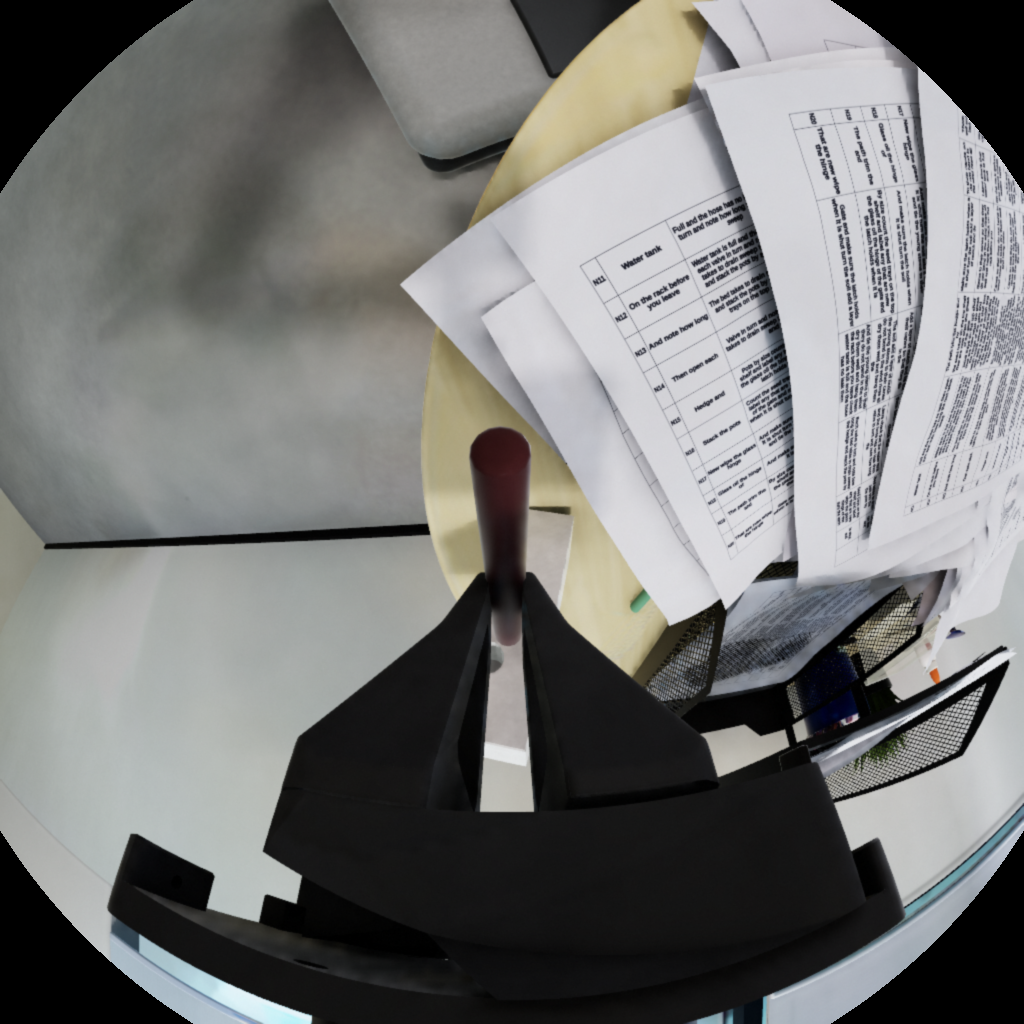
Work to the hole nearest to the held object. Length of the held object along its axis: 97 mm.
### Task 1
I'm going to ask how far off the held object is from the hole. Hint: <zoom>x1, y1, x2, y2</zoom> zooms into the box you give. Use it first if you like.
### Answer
<zoom>410, 530, 570, 690</zoom>
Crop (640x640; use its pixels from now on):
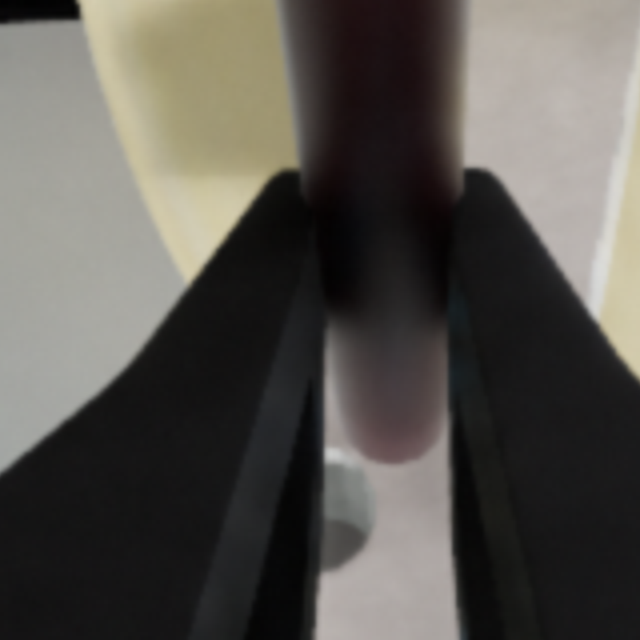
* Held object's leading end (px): (393, 408)
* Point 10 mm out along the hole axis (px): (301, 466)
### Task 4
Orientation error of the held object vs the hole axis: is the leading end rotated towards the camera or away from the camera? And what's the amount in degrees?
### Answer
Away, 9°
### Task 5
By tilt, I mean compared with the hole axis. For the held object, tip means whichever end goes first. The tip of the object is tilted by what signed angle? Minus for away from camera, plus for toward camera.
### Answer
-9°
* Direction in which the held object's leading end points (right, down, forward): [0.01, 0.57, 0.82]
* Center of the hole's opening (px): (310, 508)
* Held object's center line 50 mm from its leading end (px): (382, 170)
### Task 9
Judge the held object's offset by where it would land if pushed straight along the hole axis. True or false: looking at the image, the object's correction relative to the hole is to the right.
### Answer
False
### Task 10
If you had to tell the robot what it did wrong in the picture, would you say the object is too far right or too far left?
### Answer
I'd say it's too far right.
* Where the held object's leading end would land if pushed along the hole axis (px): (400, 482)
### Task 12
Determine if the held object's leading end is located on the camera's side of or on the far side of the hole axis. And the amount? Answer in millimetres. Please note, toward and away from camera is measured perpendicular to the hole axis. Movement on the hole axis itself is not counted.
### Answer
Far side, 1.5 mm
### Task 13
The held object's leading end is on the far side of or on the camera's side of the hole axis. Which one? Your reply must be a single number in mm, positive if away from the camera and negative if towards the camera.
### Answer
+1.5
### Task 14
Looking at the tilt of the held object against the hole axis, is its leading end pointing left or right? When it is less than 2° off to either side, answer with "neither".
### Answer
neither
